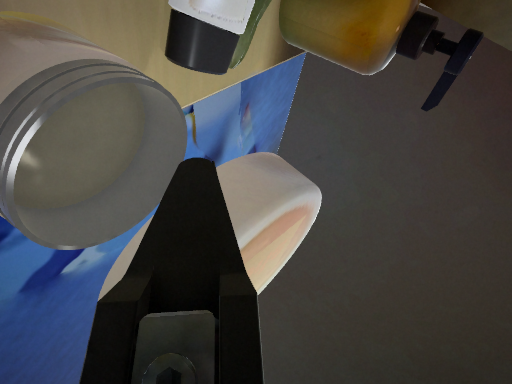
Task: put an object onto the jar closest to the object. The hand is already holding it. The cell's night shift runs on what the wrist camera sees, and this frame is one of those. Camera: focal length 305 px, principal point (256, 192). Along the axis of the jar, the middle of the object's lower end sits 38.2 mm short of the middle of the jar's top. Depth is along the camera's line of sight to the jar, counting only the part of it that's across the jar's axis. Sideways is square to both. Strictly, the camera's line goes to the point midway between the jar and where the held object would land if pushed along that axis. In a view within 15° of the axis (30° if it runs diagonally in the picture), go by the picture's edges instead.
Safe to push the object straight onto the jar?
Not yet. Swing the object's rear end 7.9° toward the top of the picture, pivoting on its leading end. Shift the object 8 mm nearer to the camera. Then push it straight on.
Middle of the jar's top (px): (117, 170)
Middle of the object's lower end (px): (209, 245)
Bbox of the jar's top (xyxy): [6, 76, 187, 249]
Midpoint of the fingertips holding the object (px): (207, 226)
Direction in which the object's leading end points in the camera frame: [-0.70, -0.61, 0.37]
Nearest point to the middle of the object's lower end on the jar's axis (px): (202, 236)
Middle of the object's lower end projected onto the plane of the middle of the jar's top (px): (129, 182)
